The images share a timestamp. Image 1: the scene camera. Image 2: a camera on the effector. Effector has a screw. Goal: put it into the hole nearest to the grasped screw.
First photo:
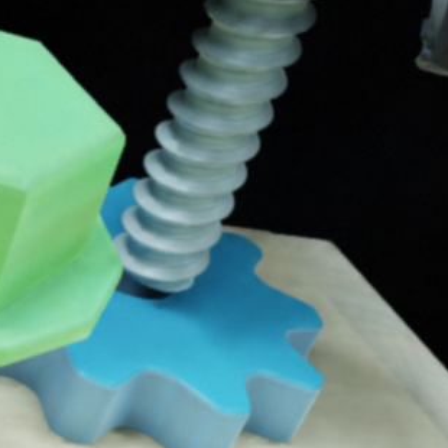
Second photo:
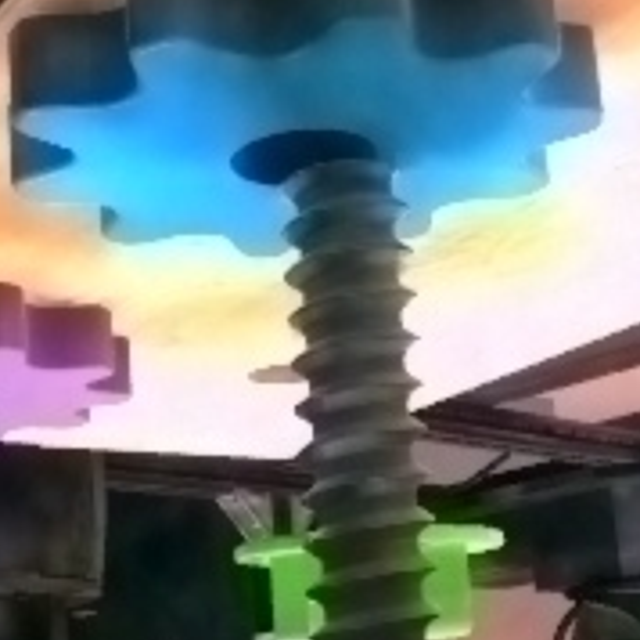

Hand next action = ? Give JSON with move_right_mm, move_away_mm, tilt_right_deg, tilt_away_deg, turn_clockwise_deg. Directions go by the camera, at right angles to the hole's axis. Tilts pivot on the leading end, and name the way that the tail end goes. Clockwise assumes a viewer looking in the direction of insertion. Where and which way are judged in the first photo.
{"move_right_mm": -2.8, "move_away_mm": 0.9, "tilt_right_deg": 2, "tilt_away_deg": 4, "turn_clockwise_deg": 0}
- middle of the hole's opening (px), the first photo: (124, 266)
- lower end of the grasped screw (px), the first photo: (149, 268)
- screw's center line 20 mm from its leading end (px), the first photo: (207, 126)
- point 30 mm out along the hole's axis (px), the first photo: (225, 46)
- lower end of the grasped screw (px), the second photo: (336, 173)
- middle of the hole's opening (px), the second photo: (303, 159)
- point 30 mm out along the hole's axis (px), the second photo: (331, 484)
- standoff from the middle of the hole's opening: 1.6 mm
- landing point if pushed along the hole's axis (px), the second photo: (335, 156)
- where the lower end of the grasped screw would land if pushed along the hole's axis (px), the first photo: (144, 278)
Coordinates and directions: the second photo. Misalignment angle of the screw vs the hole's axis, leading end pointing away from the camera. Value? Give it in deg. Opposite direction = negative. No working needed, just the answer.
-5
